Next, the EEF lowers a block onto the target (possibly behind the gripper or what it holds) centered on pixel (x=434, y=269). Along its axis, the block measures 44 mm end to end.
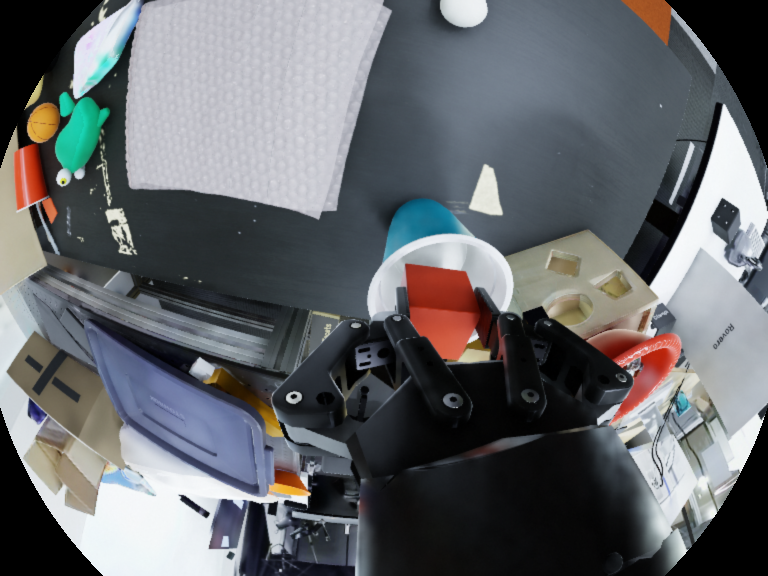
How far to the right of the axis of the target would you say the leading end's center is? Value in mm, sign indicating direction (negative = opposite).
-8.1
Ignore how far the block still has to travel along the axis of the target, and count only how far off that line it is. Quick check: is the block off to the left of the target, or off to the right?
It's off to the left.
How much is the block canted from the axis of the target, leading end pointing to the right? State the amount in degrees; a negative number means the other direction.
1.4
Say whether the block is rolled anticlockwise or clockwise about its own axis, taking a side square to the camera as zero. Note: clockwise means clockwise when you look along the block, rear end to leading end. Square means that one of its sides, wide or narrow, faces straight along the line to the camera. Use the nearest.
clockwise
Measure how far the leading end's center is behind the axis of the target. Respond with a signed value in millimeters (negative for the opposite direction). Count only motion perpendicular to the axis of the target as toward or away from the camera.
1.5
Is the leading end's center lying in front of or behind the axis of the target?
behind
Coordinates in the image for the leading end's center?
[429, 291]
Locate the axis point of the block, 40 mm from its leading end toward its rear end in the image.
[436, 332]
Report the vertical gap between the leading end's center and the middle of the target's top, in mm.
24.1 mm
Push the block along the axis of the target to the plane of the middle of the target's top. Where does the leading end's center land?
[425, 273]
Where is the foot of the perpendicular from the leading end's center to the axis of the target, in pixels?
[439, 287]
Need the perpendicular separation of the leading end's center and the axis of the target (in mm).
8.3 mm
